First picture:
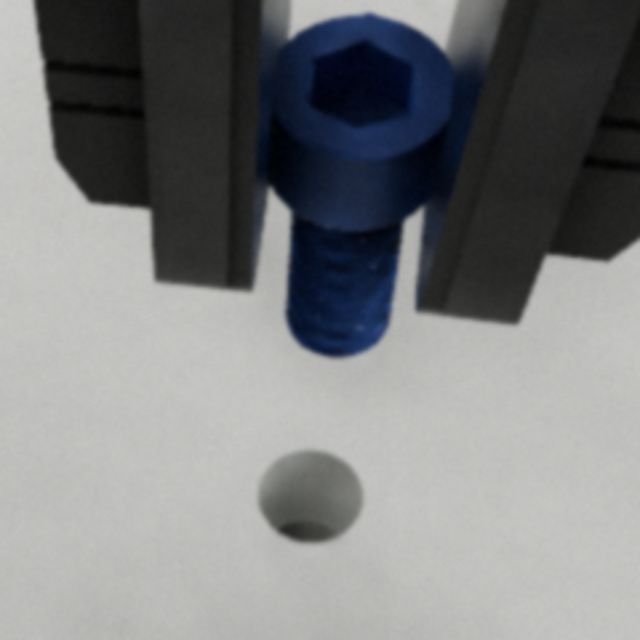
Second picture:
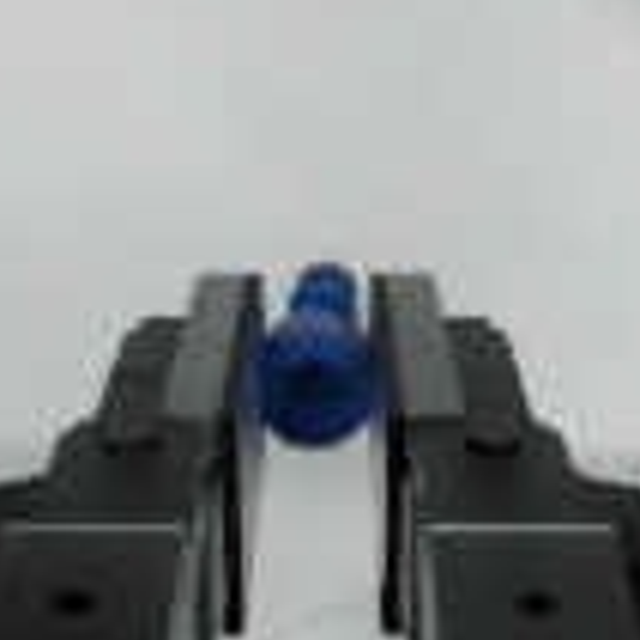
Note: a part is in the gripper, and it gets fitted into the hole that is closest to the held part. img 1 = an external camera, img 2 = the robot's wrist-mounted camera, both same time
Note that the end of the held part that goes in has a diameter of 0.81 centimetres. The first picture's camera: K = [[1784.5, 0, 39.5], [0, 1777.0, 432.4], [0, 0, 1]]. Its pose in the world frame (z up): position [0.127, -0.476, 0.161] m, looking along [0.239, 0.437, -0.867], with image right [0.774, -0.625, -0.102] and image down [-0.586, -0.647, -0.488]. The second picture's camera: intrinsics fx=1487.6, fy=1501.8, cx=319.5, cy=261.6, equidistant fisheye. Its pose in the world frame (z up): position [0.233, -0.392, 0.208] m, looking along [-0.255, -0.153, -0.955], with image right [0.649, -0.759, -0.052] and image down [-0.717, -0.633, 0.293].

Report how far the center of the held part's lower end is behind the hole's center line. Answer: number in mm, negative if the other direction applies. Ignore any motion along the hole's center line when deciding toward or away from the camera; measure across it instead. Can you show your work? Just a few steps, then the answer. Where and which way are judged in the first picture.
The first picture: leading end at (337, 318), hole at (310, 495)
The second picture: leading end at (324, 305), hole at (324, 296)
Let g be the gap along the axis, d the offset away from the first picture's camera, and s the offset to the right in the first picture
s ≈ 1.2 mm
In the first picture it looks 14.2 mm out along the axis: 0.46 g + 0.89 d - 0.01 s = 14.2
In the second picture it looks 1.0 mm out along the axis: 0.32 g - 0.93 d - 0.18 s = 1.0
Solving: g = 20.1 mm, d = 5.6 mm
Final answer: 5.6
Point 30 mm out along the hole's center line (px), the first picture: (322, 309)
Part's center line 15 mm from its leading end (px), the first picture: (348, 204)
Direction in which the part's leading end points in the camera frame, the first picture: [0.09, 0.50, 0.86]
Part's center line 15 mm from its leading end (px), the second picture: (319, 348)
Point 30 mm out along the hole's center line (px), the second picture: (312, 380)
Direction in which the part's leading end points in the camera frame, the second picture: [0.04, -0.28, 0.96]
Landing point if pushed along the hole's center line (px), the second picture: (331, 255)
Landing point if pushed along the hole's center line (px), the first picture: (327, 441)
